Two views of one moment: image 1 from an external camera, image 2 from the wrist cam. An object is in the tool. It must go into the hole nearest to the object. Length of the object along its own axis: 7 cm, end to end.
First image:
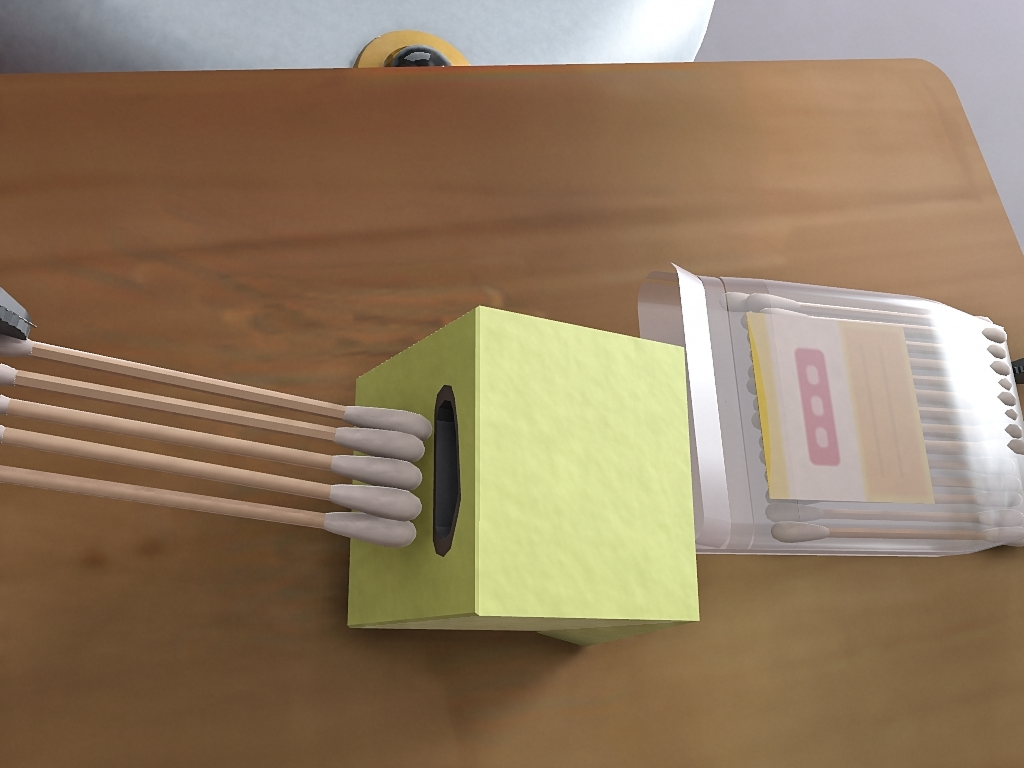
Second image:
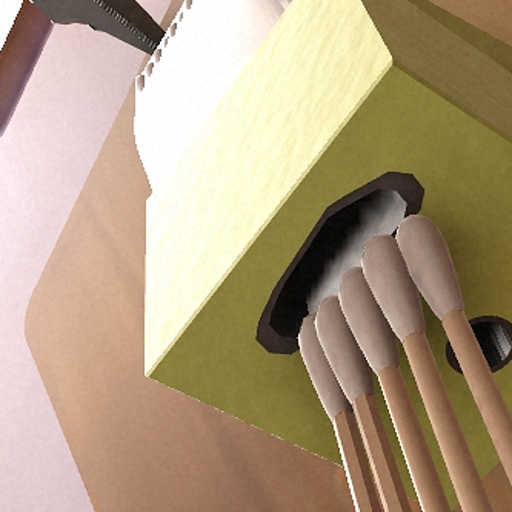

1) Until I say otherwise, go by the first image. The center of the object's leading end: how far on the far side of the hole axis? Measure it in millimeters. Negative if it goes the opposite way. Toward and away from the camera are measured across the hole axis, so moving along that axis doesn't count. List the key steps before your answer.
The first image: leading end at x=426, y=480, hole at x=447, y=467
The second image: leading end at x=355, y=268, hole at x=330, y=262
Let g be the gap along the axis, d the offset away from the first image's camera, and s the offset downward in the first image
s ≈ 2.2 mm
In the first image it looks 2.8 mm out along the axis: 0.89 g + 0.46 d = 2.8
In the second image it looks 2.3 mm across the axis (right is positive): 0.47 d + 0.88 s = 2.3
Solving: g = 2.7 mm, d = 0.8 mm
Answer: +0.8

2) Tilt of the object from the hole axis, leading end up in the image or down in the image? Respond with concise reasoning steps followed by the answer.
Leading end at x=426, y=480
50 mm back along its center line: x=62, y=415
If it were straight, that would be at x=59, y=444
The difference has a component of 29.6 px up in the image
At about 7.96 px/mm, that's 29.6 / 7.96 = 3.7 mm
Its tail end leans asin(3.7 / 50) = 4° that way, so its leading end points down in the image
Answer: Down

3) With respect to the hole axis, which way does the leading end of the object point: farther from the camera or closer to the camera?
Closer

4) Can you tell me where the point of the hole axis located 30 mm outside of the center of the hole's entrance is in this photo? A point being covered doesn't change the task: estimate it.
x=247, y=446

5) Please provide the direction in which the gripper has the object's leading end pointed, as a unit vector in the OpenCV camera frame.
[0.92, 0.20, 0.33]

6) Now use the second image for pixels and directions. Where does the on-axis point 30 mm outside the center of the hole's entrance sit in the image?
x=385, y=462

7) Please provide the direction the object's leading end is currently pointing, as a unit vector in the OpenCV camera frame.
[-0.21, -0.62, 0.75]

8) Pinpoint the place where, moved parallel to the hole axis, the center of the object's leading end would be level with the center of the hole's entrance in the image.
x=350, y=253

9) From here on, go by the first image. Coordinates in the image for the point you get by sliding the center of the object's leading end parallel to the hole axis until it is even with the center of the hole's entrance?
x=442, y=482
